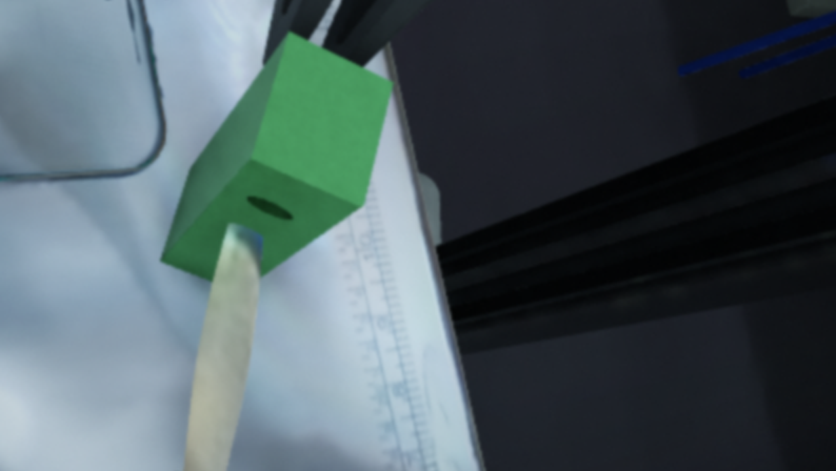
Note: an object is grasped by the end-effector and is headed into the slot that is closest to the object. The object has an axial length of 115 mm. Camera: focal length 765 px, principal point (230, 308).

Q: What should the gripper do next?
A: Tilt the object's rear end 5.1 degrees left and 12.0 degrees farther from the camera, pivoting on its leading end. Shift the object 4.1 mm right and 4.1 mm farther from the camera. Then push it straight in.

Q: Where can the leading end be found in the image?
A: (246, 232)

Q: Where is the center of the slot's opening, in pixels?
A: (270, 208)

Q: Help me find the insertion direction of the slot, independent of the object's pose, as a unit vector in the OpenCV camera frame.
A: [0.26, -0.91, 0.31]

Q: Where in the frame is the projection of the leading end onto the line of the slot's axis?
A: (260, 243)

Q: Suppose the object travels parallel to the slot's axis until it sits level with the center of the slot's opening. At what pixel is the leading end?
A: (256, 196)
